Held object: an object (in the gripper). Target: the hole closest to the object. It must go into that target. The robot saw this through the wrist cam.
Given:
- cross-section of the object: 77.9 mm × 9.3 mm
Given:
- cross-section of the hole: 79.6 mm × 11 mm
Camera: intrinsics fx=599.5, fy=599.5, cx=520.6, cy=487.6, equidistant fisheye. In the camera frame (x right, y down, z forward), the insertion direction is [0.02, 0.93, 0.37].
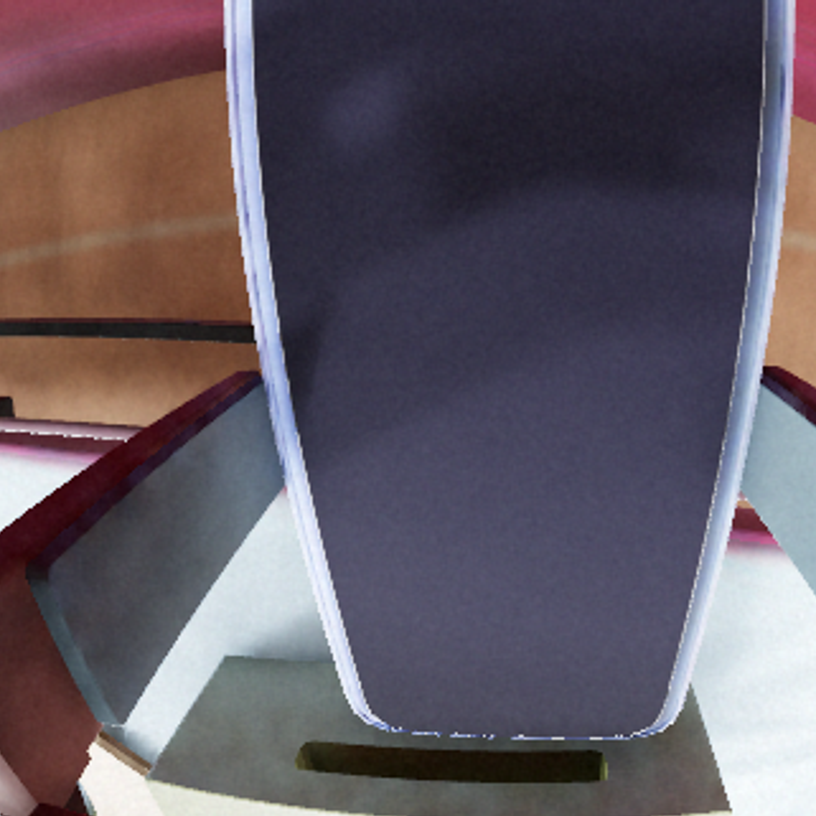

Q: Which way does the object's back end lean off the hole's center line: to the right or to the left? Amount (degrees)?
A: Left, 1°
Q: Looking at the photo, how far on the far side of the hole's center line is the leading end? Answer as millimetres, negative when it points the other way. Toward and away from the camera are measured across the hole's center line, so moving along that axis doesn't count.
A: 2.1
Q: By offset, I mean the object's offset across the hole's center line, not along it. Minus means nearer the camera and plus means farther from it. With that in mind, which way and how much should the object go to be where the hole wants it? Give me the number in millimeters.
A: -2.1 mm
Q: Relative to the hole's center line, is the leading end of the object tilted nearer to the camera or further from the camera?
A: Further
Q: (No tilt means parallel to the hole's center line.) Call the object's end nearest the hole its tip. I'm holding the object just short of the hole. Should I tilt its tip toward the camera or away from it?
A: Toward the camera.
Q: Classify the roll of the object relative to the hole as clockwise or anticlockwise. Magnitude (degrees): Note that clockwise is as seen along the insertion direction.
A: Clockwise, 1°
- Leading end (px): (513, 727)
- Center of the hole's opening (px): (446, 765)
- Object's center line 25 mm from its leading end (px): (512, 661)
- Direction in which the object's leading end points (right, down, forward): [0.00, 0.85, 0.53]
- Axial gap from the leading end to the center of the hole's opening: 9.8 mm
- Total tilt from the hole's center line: 11°
